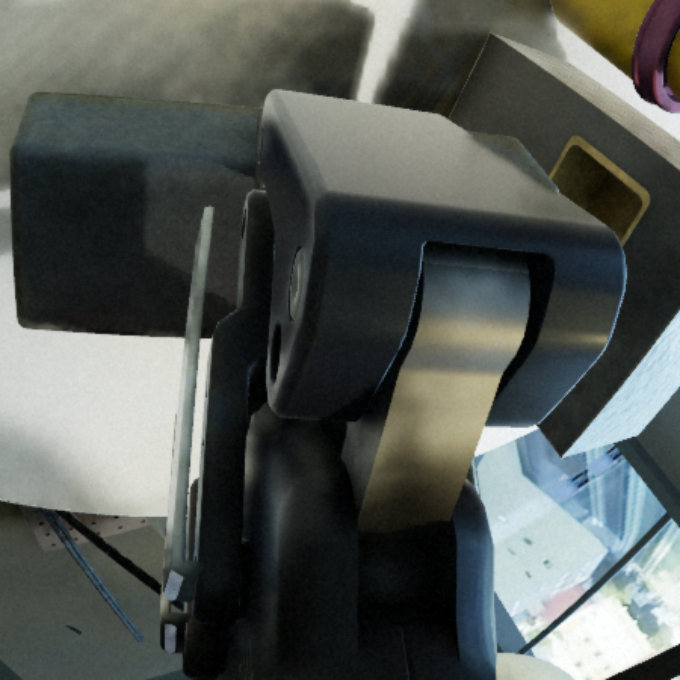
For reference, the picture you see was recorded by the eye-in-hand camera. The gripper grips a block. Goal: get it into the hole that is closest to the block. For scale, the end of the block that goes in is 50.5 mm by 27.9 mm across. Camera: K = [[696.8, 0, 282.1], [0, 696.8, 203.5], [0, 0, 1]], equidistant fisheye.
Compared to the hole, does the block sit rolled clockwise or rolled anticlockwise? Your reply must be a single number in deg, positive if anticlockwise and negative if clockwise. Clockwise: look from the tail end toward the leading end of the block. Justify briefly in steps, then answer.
Across its leading end, its midline runs from (478, 308) to (541, 162)
Matched to the hole, that would run from (478, 309) to (540, 161)
So it's rolled about 1° clockwise
Final answer: -1
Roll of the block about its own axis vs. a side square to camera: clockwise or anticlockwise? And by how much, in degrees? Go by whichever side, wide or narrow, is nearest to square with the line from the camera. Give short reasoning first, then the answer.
Across its leading end, its midline runs from (478, 308) to (541, 162)
Square to the camera, that would run from (502, 331) to (512, 149)
So it's rolled about 36° clockwise
Final answer: 36° clockwise
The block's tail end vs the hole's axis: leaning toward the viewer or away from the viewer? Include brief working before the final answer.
If it were straight, the block would be seen about 41° from end-on
It's seen about 58° from end-on
Its tail end leans 58 - 41 = 17° away from the viewer, so its leading end points toward the viewer
Final answer: Away
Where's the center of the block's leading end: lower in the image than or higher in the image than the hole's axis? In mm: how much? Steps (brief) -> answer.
Leading end at (508, 240), hole at (561, 246)
Gap along the axis ≈ 25.4 mm
Pushed straight in, it lands at (563, 244)
Its miss has a component of 1.8 px toward the top of the picture
Scale that way ≈ 3.38 px/mm
Offset = 1.8 / 3.38 = 0.5 mm
Final answer: 0.5 mm higher
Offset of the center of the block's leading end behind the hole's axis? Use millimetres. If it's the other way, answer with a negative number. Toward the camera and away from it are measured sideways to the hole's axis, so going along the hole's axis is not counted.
-0.5
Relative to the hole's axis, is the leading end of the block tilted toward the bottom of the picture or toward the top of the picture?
Up
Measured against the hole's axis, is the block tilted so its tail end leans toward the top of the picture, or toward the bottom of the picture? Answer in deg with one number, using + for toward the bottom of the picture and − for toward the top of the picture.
2
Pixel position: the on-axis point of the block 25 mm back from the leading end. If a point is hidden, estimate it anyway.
(426, 236)
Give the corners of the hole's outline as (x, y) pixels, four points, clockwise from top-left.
(573, 141), (646, 201), (546, 350), (489, 283)
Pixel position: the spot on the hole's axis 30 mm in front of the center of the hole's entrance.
(496, 241)
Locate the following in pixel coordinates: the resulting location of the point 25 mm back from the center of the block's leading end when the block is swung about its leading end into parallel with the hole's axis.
(443, 234)
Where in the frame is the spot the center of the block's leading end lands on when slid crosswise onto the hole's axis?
(507, 242)
